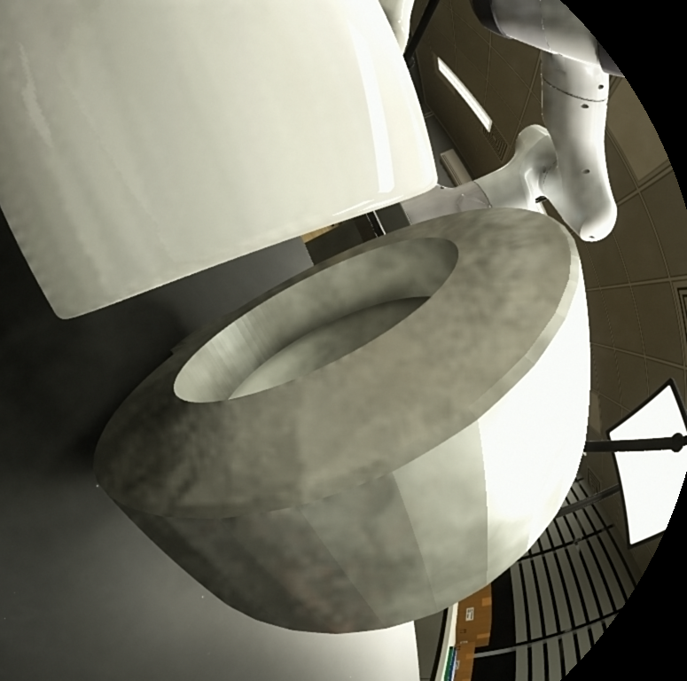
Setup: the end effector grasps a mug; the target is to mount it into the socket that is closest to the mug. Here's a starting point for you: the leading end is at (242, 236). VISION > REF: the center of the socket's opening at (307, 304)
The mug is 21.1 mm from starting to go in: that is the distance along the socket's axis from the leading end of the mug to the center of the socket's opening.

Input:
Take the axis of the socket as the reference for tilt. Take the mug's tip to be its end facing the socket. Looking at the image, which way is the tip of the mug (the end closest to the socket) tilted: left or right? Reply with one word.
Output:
left
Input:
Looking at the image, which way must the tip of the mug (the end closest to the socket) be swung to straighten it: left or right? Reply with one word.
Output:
right
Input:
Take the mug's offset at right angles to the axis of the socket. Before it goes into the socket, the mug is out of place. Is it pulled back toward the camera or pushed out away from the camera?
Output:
Pulled back
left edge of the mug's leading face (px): (84, 301)
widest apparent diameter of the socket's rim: 316 px
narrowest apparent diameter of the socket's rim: 86 px
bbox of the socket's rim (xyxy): [174, 237, 458, 401]
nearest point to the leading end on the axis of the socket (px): (265, 228)
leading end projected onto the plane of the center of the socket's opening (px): (297, 335)
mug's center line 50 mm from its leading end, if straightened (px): (121, 50)
